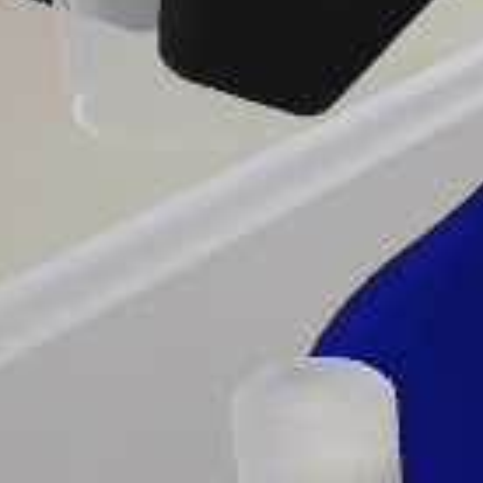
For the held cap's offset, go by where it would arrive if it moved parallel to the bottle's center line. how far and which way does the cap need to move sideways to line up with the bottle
6 mm right
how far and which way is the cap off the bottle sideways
6 mm left
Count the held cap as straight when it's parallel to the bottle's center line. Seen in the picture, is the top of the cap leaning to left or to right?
left
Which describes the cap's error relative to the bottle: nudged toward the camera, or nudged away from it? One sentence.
It's nudged away from the camera.
